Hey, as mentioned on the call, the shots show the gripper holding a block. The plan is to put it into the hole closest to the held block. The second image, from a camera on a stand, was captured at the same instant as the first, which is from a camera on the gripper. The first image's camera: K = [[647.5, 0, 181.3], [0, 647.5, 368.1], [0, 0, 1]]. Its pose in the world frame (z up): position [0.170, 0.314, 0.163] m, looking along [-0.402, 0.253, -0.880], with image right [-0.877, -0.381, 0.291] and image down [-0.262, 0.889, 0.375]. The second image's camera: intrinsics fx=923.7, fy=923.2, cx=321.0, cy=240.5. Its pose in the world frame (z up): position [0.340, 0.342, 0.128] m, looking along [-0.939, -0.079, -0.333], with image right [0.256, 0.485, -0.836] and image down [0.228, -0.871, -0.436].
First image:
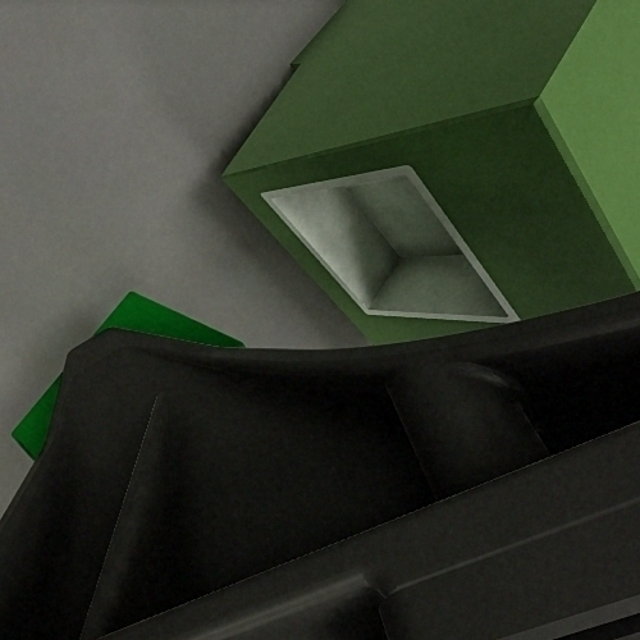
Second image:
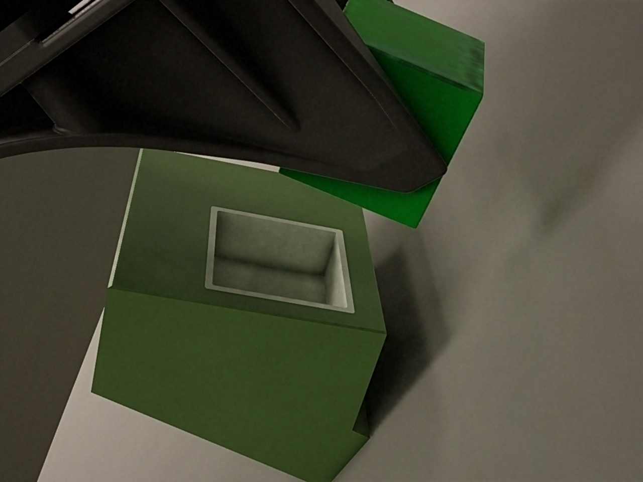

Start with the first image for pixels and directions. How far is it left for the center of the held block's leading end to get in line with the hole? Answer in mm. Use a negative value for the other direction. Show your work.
Leading end at (231, 368), hole at (383, 255)
Gap along the axis ≈ 37.0 mm
Pushed straight in, it lands at (320, 232)
Its miss has a component of 65.9 px left
Scale that way ≈ 4.68 px/mm
Offset = 65.9 / 4.68 = 14.1 mm
Answer: -14.1
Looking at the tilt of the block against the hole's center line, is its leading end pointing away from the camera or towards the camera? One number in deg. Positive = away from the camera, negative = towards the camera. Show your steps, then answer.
If it were straight, the block would be seen about 76° from end-on
It's seen about 80° from end-on
Its back end leans 80 - 76 = 4° away from the camera, so its leading end points towards the camera
Answer: -4
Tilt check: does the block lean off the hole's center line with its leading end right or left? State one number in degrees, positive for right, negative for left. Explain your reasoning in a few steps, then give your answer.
Leading end at (231, 368)
10 mm back along its center line: (201, 405)
If it were straight, that would be at (205, 407)
The difference has a component of 4.4 px left
At about 4.84 px/mm, that's 4.4 / 4.84 = 0.9 mm
Its back end leans asin(0.9 / 10) = 5° that way, so its leading end points right
Answer: +5
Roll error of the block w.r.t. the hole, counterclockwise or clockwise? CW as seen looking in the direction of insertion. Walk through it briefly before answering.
Across its leading end, its midline runs from (180, 311) to (273, 415)
Matched to the hole, that would run from (168, 307) to (285, 421)
So it's rolled about 13° clockwise
Answer: clockwise
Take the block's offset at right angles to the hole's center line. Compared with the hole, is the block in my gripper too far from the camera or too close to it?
It's too far from the camera.
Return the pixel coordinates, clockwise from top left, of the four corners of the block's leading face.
(130, 288), (243, 340), (334, 449), (223, 386)
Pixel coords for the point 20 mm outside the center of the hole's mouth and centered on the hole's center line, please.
(336, 331)
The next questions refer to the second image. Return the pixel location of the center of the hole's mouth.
(279, 256)
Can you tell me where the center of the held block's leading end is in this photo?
(356, 168)
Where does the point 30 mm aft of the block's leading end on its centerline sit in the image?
(400, 70)
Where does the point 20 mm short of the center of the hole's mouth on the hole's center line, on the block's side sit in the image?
(295, 198)
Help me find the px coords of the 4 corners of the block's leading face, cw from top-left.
(304, 114), (425, 164), (415, 231), (276, 174)
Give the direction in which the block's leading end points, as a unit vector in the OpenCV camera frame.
[-0.35, 0.78, 0.52]
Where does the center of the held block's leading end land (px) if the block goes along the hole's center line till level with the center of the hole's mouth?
(322, 280)
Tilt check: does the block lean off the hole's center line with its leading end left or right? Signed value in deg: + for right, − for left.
-6
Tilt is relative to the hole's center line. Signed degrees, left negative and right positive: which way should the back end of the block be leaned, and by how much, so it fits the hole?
-6°
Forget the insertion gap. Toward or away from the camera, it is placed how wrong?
Too much toward the camera
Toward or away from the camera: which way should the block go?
Away from the camera
